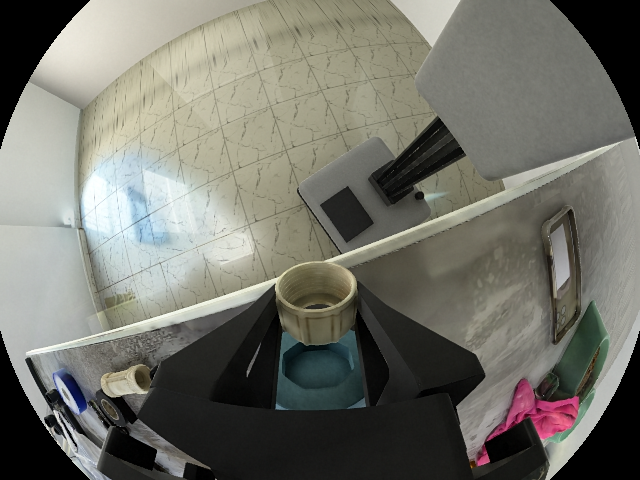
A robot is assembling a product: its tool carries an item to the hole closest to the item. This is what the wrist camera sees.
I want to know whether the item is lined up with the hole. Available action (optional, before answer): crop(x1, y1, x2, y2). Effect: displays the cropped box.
crop(260, 230, 450, 420)
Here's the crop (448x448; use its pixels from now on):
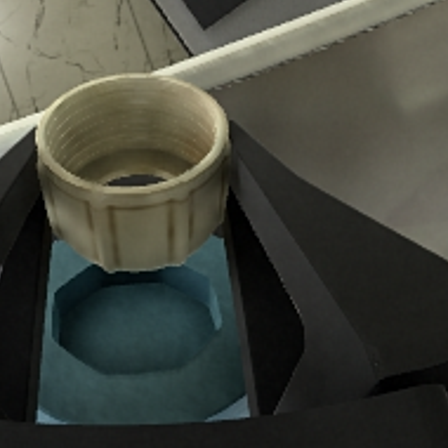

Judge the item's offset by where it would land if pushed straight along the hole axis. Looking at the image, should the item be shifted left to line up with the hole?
Yes

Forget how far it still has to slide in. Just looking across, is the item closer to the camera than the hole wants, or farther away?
farther away

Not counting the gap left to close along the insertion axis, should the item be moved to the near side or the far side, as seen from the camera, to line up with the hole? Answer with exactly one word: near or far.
near

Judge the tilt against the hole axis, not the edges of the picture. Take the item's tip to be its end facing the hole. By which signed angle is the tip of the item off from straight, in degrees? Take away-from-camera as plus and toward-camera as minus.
+11°

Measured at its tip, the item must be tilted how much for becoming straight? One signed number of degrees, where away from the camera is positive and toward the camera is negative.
-11°

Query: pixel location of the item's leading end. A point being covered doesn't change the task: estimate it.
(137, 210)

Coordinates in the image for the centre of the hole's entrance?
(134, 309)

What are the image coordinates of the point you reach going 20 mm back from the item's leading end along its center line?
(132, 144)

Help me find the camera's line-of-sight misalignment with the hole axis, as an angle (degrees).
43 deg

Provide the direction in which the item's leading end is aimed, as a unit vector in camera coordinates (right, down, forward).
[0.05, 0.88, 0.47]

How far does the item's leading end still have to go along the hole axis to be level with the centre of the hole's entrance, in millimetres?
28 mm

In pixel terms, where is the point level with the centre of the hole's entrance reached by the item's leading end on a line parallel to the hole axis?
(143, 297)
